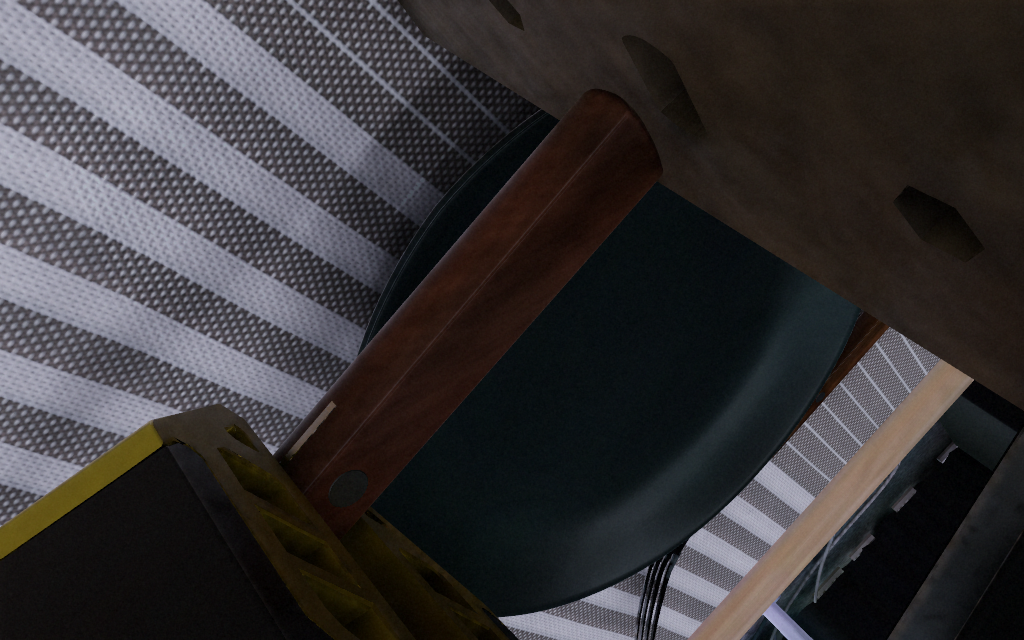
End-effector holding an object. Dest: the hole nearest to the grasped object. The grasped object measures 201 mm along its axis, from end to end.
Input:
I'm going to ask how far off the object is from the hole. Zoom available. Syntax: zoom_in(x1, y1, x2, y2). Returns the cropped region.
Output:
zoom_in(250, 0, 760, 510)
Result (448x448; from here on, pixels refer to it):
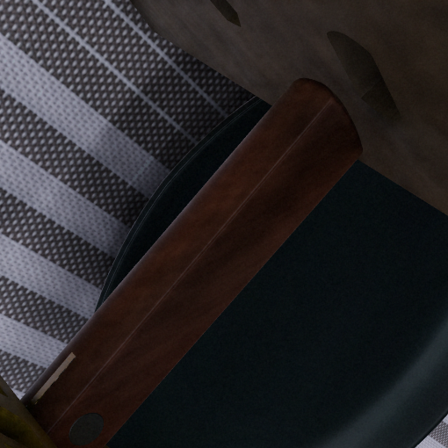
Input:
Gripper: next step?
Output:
Swing the object's tail end 4° toward the top of the picture and 6° further from the camera, pivoting on its leading end. Move the object 7.9 mm nearer to the camera. Then guide it straight in.
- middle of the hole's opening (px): (364, 77)
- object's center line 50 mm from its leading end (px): (130, 348)
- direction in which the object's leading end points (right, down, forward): [0.64, -0.76, 0.11]
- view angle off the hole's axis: 72°
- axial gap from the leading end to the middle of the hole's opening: 3.7 mm
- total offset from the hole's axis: 7.9 mm
